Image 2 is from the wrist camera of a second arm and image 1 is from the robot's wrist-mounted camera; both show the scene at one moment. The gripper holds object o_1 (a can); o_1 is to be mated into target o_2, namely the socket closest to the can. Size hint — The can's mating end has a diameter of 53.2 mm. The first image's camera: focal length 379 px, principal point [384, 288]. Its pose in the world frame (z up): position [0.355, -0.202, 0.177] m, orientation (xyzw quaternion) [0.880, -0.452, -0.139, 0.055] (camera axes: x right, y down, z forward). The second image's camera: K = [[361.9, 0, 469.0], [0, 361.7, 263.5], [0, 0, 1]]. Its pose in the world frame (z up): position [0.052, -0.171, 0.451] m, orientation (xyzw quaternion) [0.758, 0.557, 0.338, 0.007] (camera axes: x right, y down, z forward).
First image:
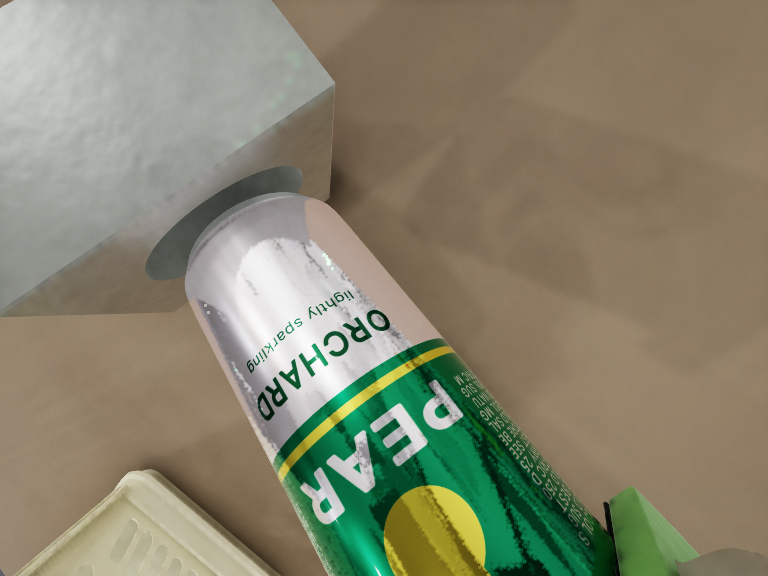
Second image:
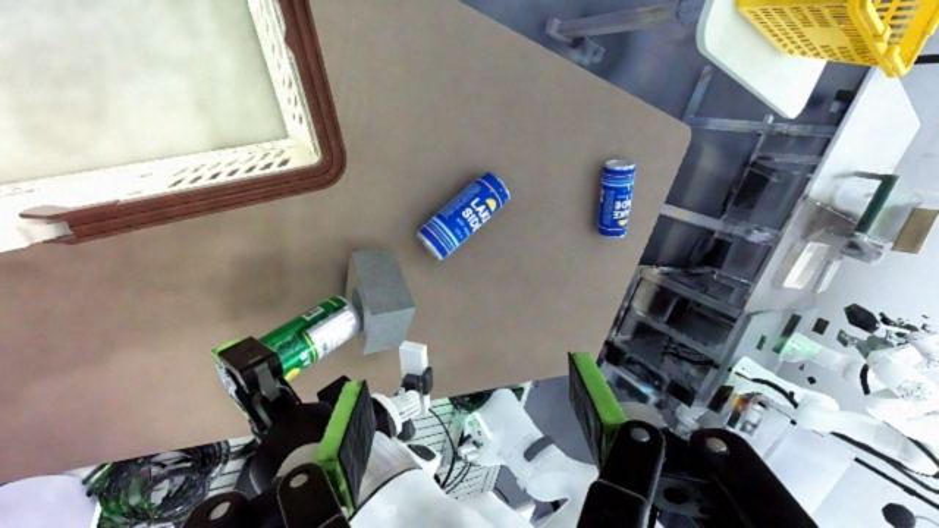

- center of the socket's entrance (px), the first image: [232, 225]
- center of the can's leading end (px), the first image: [264, 252]
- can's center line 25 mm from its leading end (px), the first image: [301, 308]
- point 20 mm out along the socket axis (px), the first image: [271, 274]
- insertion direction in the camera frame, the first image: [-0.62, -0.78, -0.06]
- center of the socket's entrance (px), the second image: [357, 309]
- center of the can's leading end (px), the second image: [346, 313]
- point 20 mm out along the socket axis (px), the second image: [340, 312]
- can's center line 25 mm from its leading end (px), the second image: [329, 324]
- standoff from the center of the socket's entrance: 12.9 mm
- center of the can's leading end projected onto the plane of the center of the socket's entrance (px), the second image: [357, 311]
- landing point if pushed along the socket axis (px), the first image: [238, 220]

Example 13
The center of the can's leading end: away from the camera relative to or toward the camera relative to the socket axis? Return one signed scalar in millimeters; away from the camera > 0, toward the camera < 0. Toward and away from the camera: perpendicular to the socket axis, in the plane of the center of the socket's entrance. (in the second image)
2.0

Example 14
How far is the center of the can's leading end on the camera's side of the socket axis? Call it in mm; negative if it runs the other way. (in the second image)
-2.0

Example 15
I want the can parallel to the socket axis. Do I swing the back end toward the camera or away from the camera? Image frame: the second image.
away

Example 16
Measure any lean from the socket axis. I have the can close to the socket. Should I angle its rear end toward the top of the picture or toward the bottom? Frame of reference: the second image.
Top

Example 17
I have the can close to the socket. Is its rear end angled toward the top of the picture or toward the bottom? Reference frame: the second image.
Bottom
